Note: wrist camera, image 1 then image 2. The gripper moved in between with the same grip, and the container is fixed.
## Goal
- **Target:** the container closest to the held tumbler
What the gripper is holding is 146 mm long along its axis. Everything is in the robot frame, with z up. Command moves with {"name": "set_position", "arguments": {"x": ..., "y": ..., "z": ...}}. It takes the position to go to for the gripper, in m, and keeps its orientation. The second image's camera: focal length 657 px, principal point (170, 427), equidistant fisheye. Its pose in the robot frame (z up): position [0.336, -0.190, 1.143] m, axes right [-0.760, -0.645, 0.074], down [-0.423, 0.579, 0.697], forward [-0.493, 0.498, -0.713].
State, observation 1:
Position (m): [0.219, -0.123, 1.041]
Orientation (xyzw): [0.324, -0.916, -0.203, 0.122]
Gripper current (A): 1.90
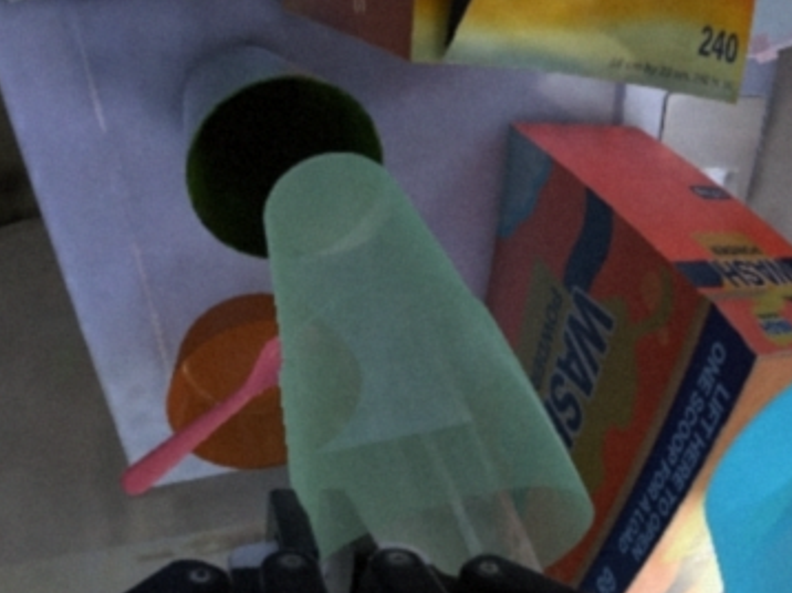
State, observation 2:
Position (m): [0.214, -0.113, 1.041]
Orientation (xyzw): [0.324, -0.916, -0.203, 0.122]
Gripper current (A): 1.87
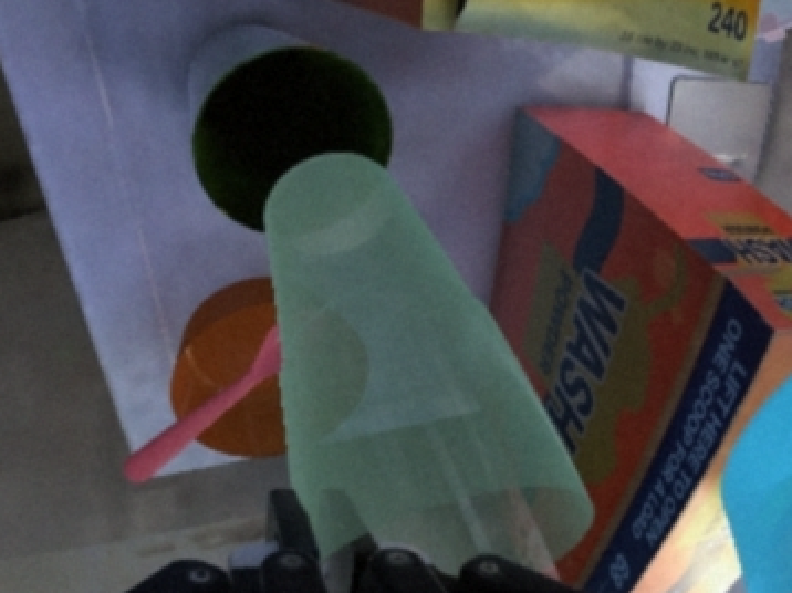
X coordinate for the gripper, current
0.214 m

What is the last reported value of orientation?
[0.324, -0.916, -0.203, 0.122]

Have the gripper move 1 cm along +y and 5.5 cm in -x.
{"name": "set_position", "arguments": {"x": 0.159, "y": -0.103, "z": 1.041}}
